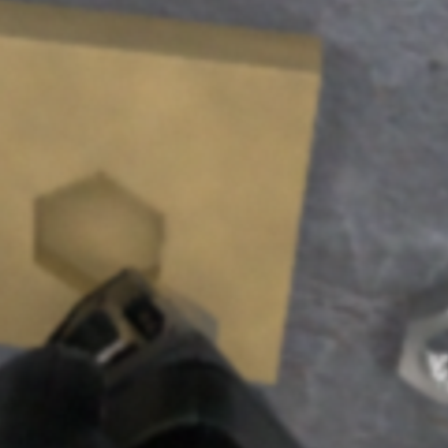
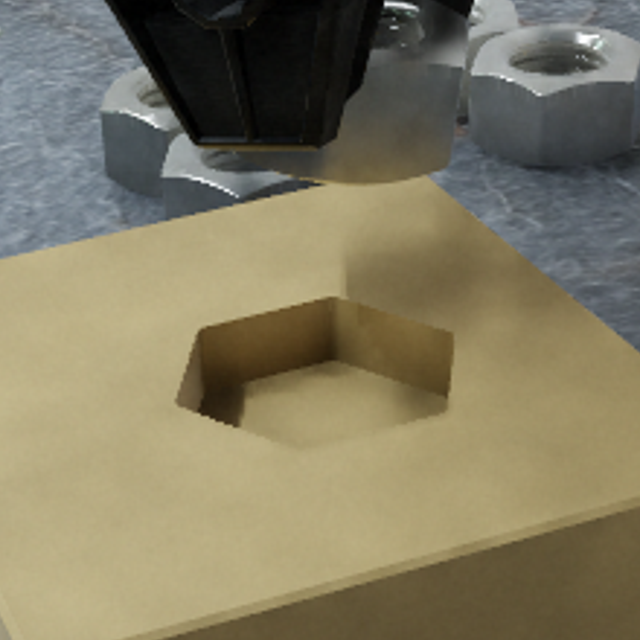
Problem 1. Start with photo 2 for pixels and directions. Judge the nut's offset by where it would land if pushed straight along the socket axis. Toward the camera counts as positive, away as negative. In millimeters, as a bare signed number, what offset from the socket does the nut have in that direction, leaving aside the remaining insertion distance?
-18.1
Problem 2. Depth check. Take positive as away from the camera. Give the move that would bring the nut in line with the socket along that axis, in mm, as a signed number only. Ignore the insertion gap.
-18.1
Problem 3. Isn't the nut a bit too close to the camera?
No
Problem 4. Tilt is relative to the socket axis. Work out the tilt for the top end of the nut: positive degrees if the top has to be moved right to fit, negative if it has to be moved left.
-8°
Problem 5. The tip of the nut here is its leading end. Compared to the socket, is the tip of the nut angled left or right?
Left.
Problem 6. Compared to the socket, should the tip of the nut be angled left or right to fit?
Right.
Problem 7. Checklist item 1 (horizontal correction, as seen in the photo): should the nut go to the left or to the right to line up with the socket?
Left
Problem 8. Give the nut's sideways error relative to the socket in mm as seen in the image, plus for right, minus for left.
+2.6 mm
